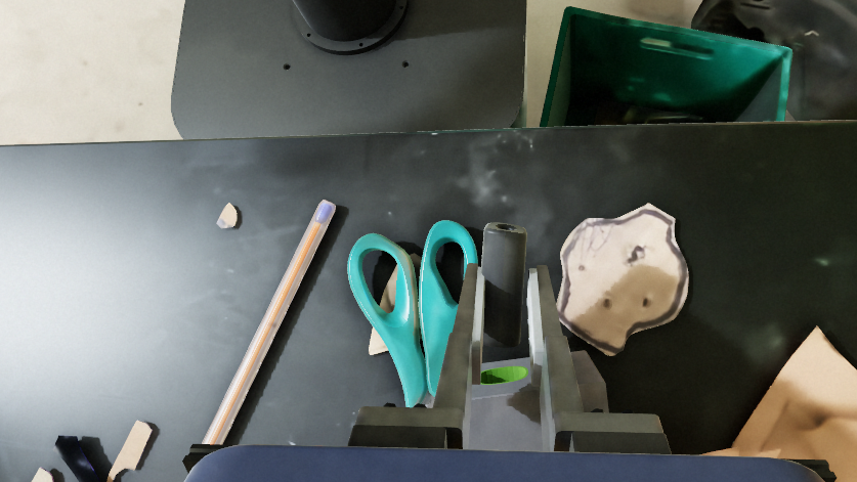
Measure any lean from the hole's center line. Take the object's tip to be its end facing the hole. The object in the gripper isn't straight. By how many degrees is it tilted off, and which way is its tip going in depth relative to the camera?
14°, tip away from the camera
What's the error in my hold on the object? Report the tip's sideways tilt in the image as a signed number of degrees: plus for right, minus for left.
-11°
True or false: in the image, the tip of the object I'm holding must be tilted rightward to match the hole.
True
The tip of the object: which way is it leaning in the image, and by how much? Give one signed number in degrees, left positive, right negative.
11°
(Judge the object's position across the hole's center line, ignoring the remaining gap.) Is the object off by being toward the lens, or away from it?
Away from the lens, 5.6 mm.
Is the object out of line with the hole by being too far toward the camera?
No
